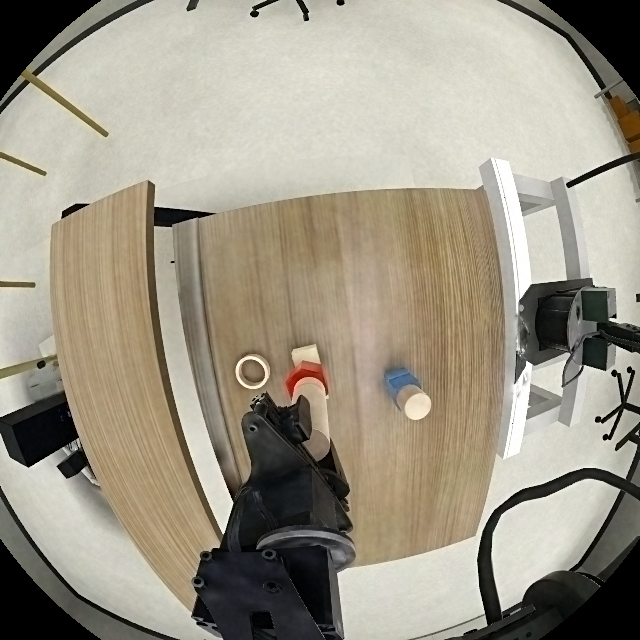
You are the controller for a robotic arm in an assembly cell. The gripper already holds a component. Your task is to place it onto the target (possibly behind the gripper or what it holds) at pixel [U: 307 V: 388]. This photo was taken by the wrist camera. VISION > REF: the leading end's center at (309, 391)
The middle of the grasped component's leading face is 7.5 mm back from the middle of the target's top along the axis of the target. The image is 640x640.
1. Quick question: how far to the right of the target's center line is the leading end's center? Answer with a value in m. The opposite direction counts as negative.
0.003
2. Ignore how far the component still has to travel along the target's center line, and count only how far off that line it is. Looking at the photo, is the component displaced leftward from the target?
No
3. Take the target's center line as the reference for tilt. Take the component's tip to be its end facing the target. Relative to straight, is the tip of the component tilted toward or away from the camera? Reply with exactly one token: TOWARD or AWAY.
TOWARD
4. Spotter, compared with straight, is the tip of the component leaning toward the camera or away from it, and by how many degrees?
Toward the camera, 4°
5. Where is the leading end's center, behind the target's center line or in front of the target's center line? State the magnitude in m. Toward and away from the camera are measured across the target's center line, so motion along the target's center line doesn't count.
0.000 m
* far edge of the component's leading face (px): (308, 405)
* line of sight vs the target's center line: 19°
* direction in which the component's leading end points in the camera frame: [-0.01, -0.15, 0.99]
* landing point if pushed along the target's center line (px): (309, 388)
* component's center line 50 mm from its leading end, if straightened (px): (308, 412)
